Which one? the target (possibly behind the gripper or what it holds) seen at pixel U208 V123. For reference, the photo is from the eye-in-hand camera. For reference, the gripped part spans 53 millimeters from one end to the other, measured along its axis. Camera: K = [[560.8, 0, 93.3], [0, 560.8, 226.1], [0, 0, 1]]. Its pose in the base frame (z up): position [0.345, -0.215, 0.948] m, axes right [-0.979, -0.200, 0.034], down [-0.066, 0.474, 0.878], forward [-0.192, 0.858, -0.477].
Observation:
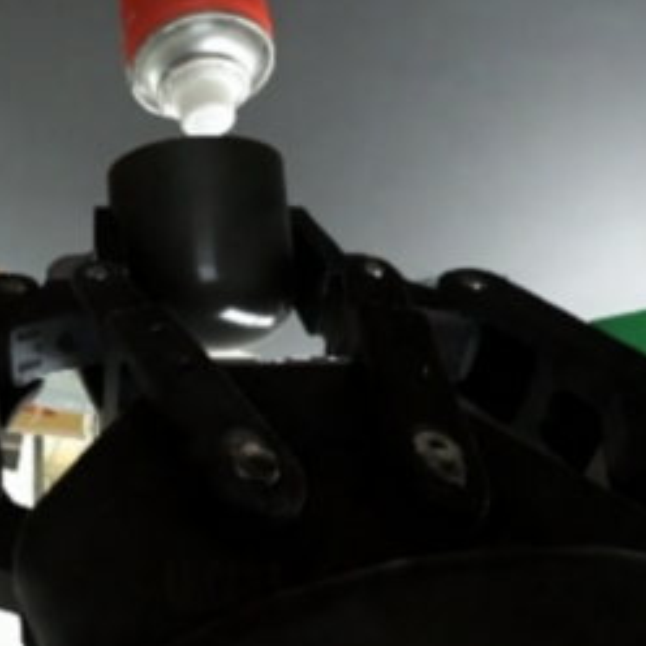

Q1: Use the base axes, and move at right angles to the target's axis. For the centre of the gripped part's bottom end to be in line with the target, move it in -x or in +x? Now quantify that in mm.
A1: 9 mm -x

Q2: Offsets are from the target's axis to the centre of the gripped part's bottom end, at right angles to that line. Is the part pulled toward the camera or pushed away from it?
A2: pulled

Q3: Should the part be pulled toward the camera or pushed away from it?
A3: pushed

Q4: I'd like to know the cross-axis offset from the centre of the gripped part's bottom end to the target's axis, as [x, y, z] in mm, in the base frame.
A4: [-9.5, 3.4, 0.0]

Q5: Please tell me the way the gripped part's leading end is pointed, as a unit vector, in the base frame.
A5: [0.02, -0.19, -0.98]

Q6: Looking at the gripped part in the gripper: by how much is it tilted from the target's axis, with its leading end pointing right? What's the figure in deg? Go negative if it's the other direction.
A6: 4

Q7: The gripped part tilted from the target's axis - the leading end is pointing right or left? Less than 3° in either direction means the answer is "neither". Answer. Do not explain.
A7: right

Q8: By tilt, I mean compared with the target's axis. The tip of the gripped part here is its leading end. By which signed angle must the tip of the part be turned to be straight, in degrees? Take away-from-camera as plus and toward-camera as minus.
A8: +10°

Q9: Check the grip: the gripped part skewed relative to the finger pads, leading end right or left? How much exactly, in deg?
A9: 0°

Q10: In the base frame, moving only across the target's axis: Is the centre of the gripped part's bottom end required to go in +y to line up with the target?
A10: yes

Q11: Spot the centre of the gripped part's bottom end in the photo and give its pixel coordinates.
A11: [193, 173]

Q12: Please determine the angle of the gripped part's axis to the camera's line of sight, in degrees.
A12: 68

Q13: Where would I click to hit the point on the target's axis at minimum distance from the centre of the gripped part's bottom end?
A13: [218, 181]

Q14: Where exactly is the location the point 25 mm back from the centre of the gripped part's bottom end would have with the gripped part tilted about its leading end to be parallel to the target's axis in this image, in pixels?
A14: [203, 246]

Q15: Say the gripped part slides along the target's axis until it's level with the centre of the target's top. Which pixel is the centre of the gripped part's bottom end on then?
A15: [184, 113]
